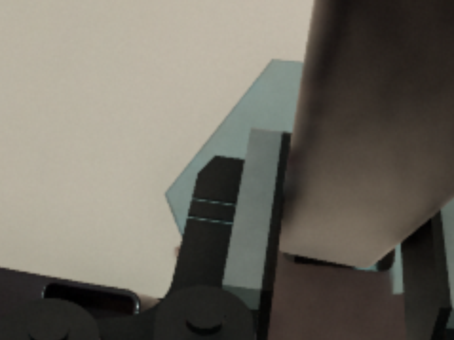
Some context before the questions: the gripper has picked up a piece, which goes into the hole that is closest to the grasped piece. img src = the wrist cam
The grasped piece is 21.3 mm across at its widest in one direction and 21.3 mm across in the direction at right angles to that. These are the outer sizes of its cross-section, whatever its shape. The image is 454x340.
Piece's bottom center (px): (332, 211)
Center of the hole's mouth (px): (342, 213)
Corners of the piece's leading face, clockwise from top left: (293, 153), (391, 173), (373, 270), (272, 250)
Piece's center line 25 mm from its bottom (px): (343, 190)
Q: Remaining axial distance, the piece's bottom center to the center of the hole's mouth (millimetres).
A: Can't tell exactly when looking along the axis: probably 12 to 35 mm. A side view would settle it.
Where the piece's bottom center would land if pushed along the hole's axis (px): (336, 229)
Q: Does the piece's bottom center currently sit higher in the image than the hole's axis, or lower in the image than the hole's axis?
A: Lower
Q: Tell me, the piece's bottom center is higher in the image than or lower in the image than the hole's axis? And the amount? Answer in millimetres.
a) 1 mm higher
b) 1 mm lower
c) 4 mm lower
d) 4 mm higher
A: c
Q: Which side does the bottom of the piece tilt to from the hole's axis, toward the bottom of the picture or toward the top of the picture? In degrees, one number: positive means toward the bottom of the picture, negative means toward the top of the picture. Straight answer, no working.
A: -2
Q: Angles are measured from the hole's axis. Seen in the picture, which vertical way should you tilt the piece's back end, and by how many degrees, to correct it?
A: Up, 2°
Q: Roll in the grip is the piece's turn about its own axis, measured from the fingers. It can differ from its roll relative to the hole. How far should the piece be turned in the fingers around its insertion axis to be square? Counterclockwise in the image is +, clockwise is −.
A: 6°
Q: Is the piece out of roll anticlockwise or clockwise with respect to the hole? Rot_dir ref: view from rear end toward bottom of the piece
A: Clockwise
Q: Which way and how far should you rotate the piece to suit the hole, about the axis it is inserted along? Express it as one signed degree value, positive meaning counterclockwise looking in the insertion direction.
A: +5°
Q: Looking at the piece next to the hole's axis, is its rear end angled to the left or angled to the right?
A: Right
